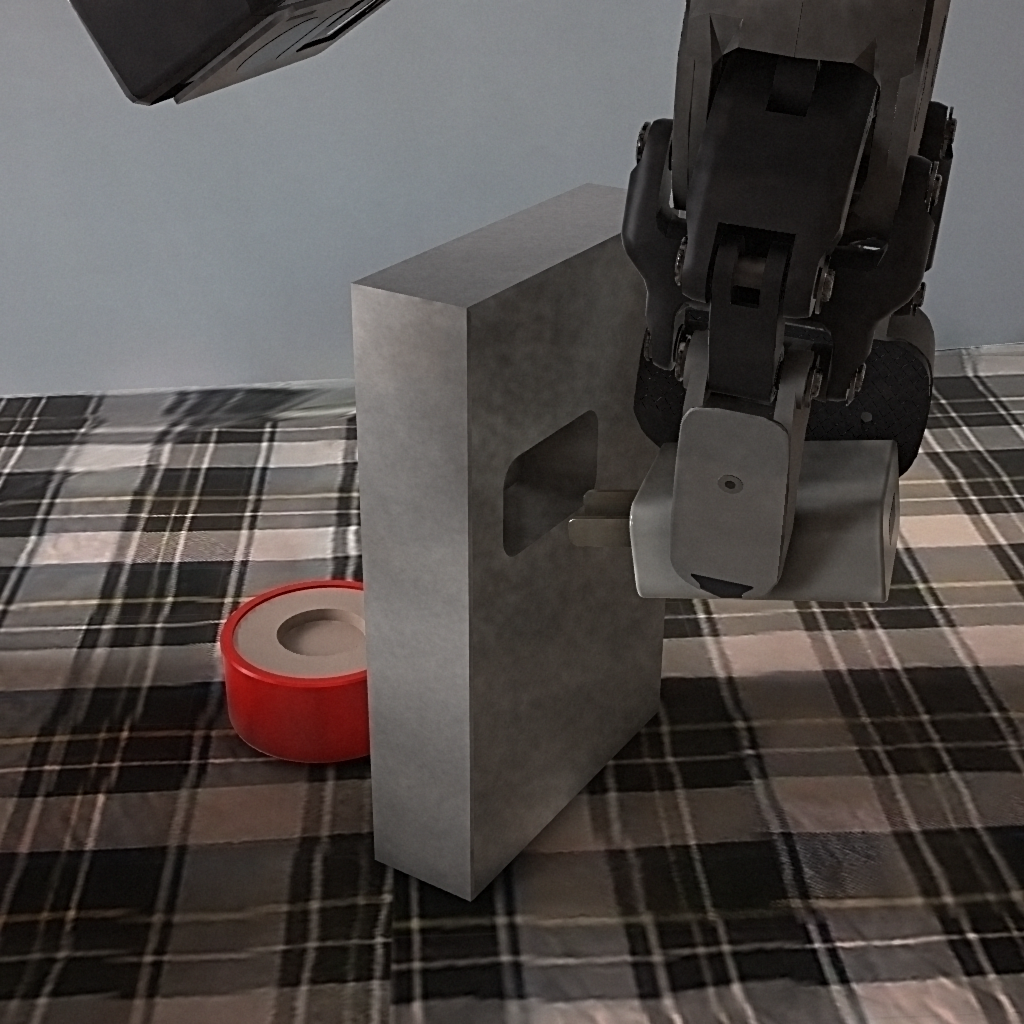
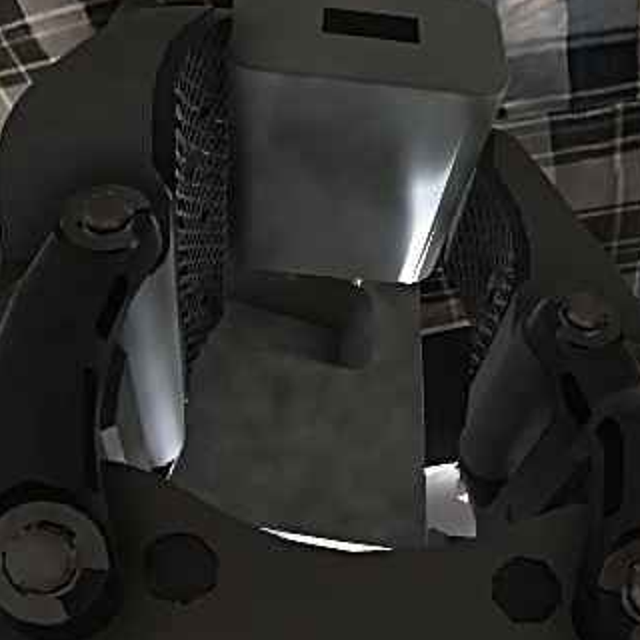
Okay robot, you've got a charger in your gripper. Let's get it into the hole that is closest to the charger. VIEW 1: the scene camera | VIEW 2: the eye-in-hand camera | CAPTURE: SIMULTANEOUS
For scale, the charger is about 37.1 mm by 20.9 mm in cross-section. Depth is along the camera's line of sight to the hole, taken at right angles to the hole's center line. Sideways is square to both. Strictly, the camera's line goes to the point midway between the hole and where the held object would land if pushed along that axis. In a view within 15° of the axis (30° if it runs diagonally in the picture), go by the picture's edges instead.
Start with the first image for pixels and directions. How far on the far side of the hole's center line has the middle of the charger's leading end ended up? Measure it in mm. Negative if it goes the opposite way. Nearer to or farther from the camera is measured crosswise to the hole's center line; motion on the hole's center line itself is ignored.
-2.0
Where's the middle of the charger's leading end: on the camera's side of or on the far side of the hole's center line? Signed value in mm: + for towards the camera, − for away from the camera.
2.0
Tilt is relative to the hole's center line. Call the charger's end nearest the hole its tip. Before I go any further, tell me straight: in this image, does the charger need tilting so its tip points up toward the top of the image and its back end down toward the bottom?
Yes
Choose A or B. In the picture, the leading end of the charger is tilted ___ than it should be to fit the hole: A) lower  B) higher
A
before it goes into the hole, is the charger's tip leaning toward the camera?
yes
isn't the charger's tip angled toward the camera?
yes
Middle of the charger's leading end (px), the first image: (577,517)
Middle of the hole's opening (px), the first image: (552,481)
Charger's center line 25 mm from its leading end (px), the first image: (695,518)
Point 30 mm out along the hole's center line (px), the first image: (679,516)
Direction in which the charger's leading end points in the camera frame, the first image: [-0.95, 0.00, 0.32]
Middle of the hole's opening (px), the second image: (286,306)
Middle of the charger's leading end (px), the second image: (324,272)
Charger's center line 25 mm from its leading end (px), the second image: (338,198)
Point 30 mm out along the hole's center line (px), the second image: (343,213)
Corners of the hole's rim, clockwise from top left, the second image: (205,238), (373,287), (372,374), (185,325)
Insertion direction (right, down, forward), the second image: [-0.39, 0.67, 0.63]
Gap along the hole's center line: 8.8 mm
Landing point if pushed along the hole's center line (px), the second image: (309,296)
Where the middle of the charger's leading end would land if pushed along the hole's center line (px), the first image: (540,507)
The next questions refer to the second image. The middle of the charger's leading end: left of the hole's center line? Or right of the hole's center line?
Right
